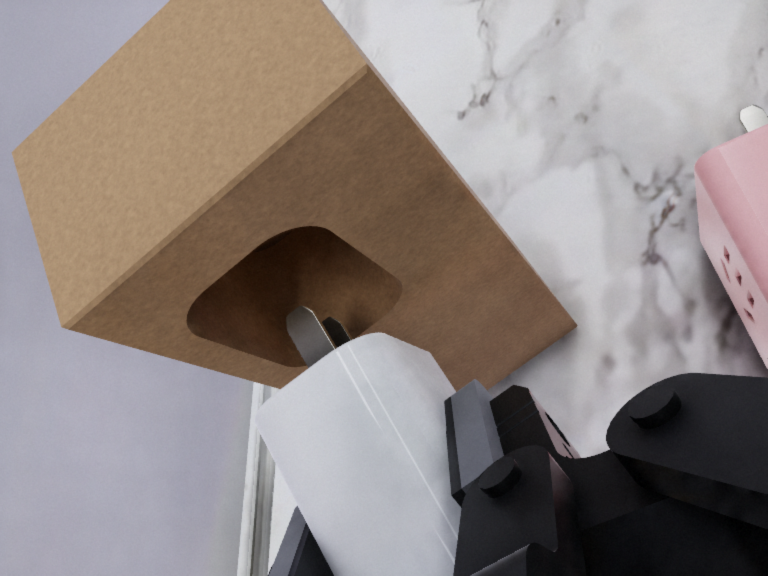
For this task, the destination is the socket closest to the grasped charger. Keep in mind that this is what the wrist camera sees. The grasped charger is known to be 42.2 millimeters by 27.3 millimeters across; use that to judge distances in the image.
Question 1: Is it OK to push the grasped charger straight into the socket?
No. Swing the grasped charger's tail end 3 deg left and 7 deg towards the camera, pivoting on its leading end. Roll it 2 deg counterclockwise, as seen from its tail end. Move the grasped charger 2.1 mm towards the camera. Then slide it straight in.
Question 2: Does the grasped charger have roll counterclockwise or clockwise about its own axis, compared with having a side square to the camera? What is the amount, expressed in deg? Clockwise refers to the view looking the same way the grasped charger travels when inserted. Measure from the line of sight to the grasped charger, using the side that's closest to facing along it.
Counterclockwise, 17 deg
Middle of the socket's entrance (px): (305, 306)
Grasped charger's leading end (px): (309, 316)
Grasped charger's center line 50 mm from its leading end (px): (450, 551)
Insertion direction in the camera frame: [-0.45, -0.75, 0.49]
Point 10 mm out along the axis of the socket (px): (326, 346)
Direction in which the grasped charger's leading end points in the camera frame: [-0.51, -0.78, 0.37]
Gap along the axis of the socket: 1.2 mm
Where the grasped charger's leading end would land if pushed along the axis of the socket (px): (307, 311)
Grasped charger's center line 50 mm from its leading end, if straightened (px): (435, 556)
